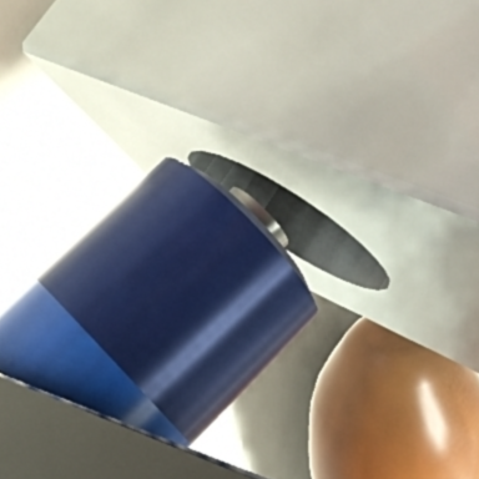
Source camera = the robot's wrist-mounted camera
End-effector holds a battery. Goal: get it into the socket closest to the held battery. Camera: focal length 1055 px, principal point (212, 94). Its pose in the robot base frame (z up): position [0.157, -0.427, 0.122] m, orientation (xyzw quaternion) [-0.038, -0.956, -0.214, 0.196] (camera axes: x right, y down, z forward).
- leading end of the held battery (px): (259, 215)
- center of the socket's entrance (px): (286, 222)
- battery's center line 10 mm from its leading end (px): (150, 323)
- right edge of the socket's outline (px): (387, 289)
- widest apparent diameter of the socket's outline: 239 px
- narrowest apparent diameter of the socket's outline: 52 px
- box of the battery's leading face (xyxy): [196, 149, 326, 281]
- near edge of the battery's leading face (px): (269, 198)
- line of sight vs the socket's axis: 78°
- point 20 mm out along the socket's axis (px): (132, 456)
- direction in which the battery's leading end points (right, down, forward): [0.71, -0.66, 0.24]
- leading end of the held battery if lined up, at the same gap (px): (266, 251)
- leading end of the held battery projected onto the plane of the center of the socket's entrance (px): (281, 183)
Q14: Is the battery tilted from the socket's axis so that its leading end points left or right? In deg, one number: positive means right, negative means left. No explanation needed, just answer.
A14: 12
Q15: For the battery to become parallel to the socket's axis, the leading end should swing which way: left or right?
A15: left
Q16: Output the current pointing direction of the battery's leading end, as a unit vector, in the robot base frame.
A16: [-0.84, -0.51, -0.18]
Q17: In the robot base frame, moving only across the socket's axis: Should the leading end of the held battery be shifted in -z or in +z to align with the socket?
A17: -z
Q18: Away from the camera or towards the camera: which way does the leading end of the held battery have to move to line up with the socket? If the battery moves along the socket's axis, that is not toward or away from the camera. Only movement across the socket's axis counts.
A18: away
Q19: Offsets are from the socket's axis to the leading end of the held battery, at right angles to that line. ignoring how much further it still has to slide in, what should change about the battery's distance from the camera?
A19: make it farther
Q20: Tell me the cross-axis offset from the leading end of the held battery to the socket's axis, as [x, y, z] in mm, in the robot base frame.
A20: [-3.3, 6.9, -5.3]
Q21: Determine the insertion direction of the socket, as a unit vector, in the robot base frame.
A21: [-0.73, -0.60, -0.32]
